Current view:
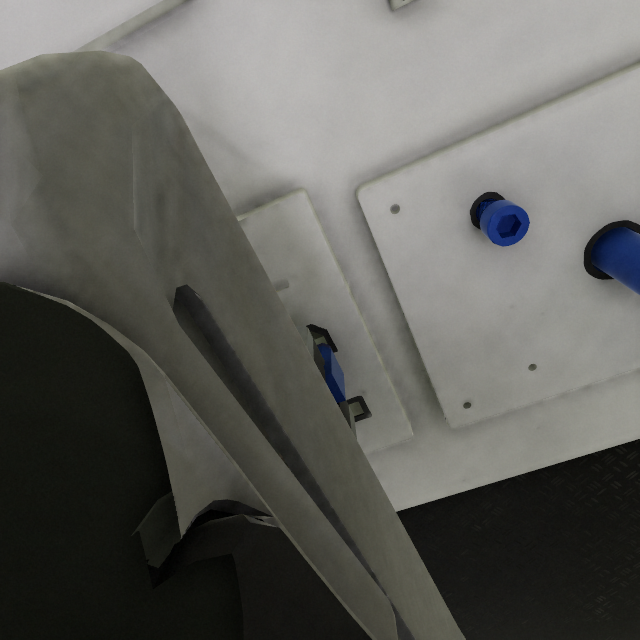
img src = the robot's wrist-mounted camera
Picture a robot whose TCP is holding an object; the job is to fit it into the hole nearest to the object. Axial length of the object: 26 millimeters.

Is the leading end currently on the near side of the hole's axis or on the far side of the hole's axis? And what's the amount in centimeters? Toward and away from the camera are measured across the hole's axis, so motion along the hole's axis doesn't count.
0.18 cm to the far side

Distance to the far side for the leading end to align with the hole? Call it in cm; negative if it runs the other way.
-0.18

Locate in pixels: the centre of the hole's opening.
(303,346)

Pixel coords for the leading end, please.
(311,356)

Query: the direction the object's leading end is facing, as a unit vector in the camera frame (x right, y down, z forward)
[0.01, -0.46, 0.89]

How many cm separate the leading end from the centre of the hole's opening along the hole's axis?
0.44 cm

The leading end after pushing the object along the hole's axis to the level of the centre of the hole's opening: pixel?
(312,350)
